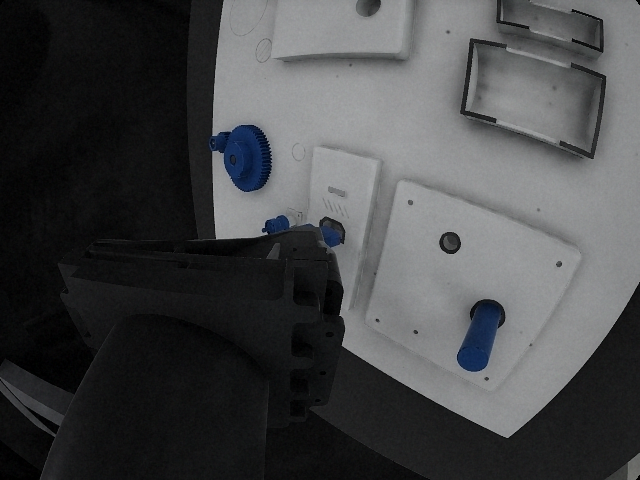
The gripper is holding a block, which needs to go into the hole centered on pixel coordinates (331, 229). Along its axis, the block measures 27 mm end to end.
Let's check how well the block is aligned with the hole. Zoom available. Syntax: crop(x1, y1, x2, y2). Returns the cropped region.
crop(300, 190, 400, 290)
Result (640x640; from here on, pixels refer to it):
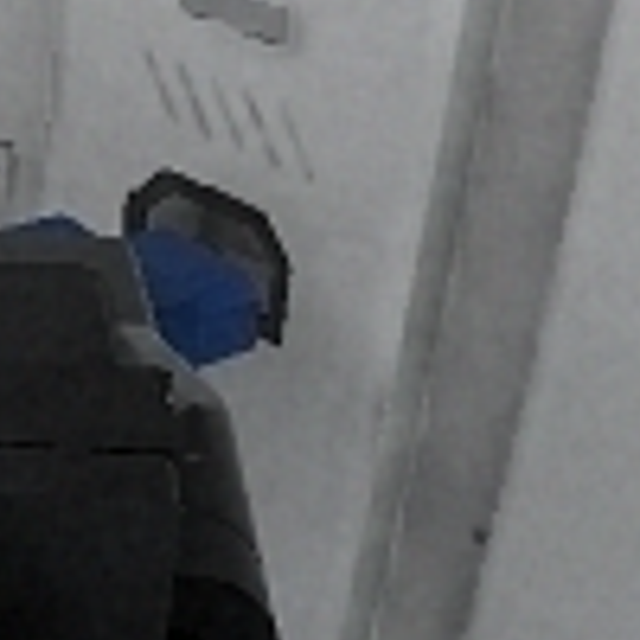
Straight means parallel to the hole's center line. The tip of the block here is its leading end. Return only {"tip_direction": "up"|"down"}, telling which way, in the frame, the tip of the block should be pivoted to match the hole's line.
{"tip_direction": "up"}
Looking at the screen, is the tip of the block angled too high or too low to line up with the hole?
Too low
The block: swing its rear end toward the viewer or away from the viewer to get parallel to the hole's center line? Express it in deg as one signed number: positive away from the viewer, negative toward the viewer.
-8.0
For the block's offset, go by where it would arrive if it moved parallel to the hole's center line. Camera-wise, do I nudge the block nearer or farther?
farther
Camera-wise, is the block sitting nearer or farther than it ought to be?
nearer
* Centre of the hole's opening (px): [204, 250]
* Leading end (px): [202, 283]
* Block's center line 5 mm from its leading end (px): [165, 294]
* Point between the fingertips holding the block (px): [56, 315]
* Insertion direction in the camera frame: [0.64, -0.29, 0.71]
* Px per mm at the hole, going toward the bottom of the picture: 9.1
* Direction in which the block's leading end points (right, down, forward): [0.76, -0.24, 0.60]
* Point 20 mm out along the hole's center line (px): [84, 302]
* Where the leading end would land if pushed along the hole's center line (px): [277, 249]
